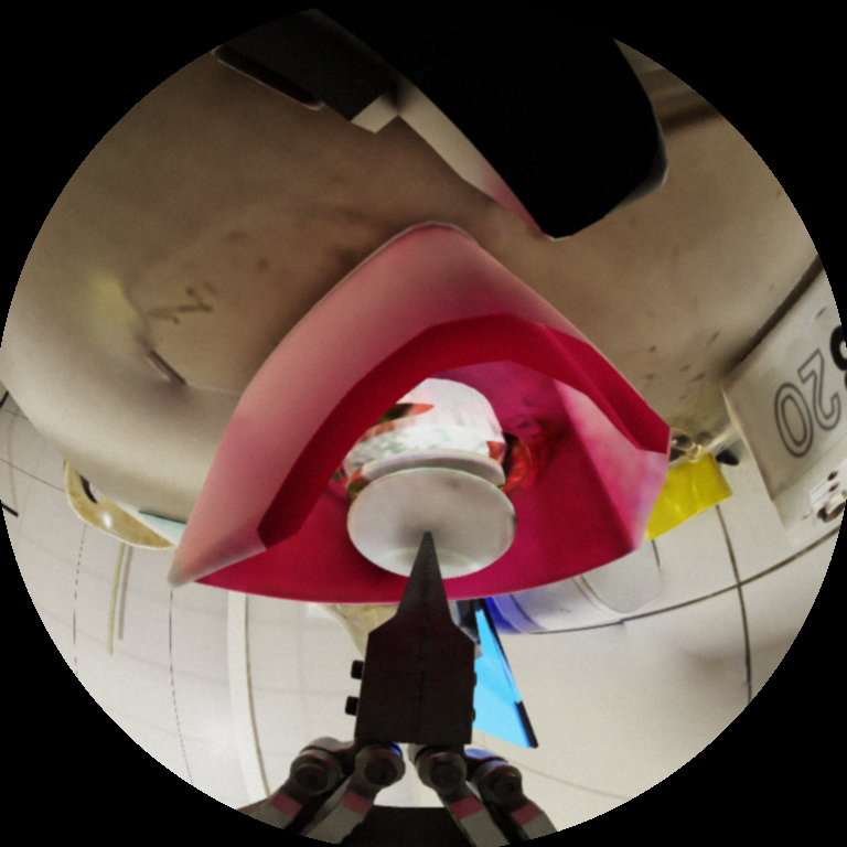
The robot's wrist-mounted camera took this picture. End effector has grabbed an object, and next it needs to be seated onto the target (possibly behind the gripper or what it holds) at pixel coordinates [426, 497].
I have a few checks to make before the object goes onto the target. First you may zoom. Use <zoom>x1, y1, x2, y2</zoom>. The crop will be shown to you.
<zoom>250, 410, 520, 680</zoom>
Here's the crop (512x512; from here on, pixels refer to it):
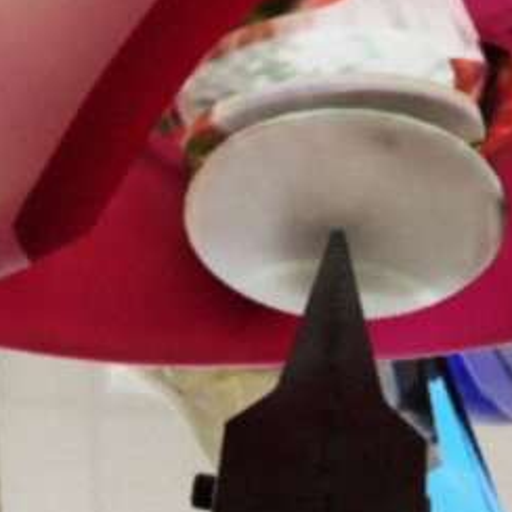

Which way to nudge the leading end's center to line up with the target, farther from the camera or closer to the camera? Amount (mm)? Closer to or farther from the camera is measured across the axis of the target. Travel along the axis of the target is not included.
Farther, 1 mm

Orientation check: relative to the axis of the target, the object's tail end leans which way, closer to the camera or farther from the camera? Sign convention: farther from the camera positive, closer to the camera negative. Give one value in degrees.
-25

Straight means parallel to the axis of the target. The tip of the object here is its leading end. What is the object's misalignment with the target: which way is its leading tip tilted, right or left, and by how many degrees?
Right, 6 degrees

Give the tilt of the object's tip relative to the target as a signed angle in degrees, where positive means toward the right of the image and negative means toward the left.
+6°
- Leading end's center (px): [345, 230]
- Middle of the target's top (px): [335, 164]
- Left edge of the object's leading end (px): [190, 229]
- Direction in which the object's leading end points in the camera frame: [0.04, -0.50, 0.87]
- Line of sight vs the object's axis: 51°
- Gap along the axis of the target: 12 mm
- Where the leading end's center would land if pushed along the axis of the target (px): [338, 163]
